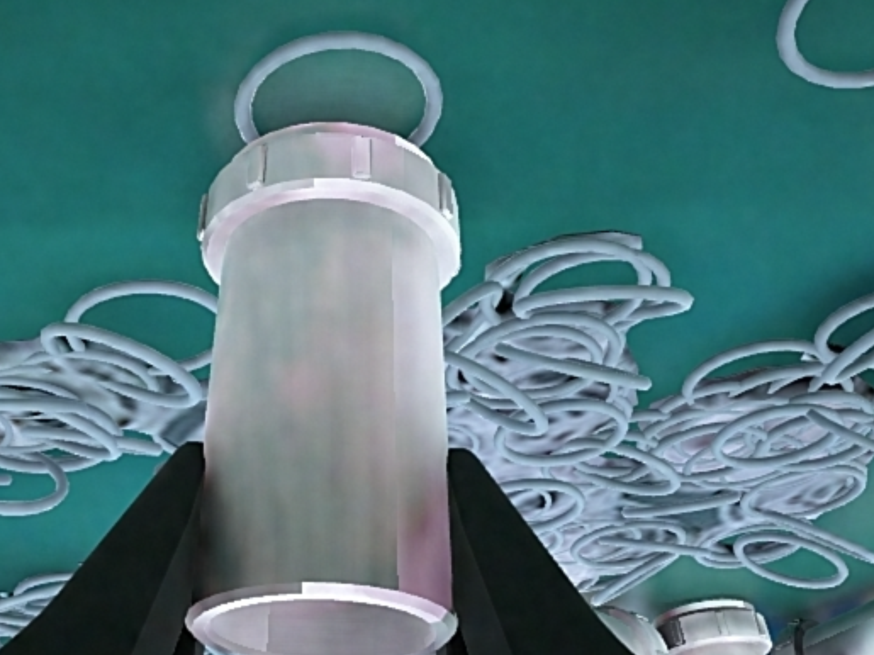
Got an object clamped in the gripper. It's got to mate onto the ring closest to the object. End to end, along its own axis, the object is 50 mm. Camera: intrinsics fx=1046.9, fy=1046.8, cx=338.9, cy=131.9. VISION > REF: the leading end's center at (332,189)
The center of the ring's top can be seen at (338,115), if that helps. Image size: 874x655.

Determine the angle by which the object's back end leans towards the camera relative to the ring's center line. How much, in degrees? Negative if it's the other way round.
-1.2
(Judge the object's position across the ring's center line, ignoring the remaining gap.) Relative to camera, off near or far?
Far
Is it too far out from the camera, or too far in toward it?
Too far out from the camera, 10.2 mm.
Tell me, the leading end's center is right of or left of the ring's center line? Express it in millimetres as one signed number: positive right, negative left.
-1.5
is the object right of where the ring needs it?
no
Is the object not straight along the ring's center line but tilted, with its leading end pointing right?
yes
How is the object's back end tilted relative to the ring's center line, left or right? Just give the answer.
left
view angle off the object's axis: 52.7°
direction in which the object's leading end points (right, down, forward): [0.02, -0.76, 0.65]
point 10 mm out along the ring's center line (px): (344,182)
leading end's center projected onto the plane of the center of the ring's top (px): (331,172)
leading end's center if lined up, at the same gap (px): (340,133)
